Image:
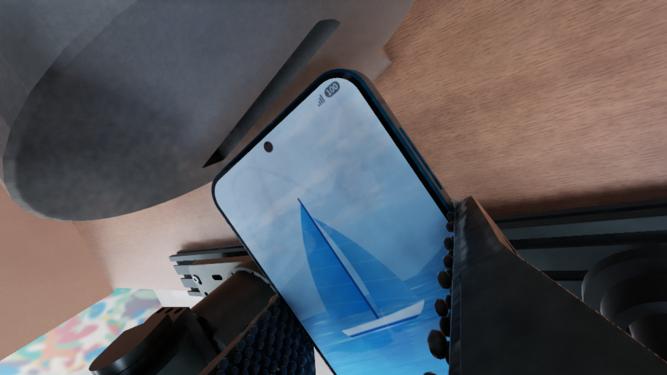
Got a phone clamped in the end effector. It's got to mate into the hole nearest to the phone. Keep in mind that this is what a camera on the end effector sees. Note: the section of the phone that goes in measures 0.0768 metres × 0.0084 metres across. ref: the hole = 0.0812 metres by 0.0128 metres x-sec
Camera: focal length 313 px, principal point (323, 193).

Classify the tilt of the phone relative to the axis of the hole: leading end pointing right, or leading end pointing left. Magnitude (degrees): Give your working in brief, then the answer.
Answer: Leading end at (267, 128)
50 mm back along its center line: (348, 249)
If it were straight, that would be at (351, 247)
The difference has a component of 3.4 px left
At about 2.91 px/mm, that's 3.4 / 2.91 = 1.2 mm
Its back end leans asin(1.2 / 50) = 1° that way, so its leading end points right
So: 1 degree right

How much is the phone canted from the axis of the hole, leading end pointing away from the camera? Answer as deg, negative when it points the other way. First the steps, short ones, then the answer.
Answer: If it were straight, the phone would be seen about 76° from end-on
It's seen about 76° from end-on
Its back end leans 76 - 76 = 0°
So: 0

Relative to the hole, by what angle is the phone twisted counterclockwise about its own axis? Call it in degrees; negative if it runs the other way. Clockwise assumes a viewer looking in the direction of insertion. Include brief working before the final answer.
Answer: Across its leading end, its midline runs from (217, 174) to (335, 64)
Matched to the hole, that would run from (225, 171) to (328, 65)
So it's rolled about 8° clockwise
So: -8

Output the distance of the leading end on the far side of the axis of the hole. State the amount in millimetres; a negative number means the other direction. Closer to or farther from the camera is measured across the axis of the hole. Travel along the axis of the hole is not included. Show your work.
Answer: Leading end at (267, 128), hole at (258, 108)
Gap along the axis ≈ 8.8 mm
Pushed straight in, it lands at (252, 106)
Its miss has a component of 5.3 px closer to the camera
Scale that way ≈ 0.95 px/mm
Offset = 5.3 / 0.95 = 5.6 mm
So: -5.6

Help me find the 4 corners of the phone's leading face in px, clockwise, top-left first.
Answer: (209, 177), (330, 64), (341, 65), (224, 171)

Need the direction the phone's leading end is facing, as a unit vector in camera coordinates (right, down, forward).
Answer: [-0.56, -0.83, -0.03]

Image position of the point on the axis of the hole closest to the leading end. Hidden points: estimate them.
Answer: (273, 128)
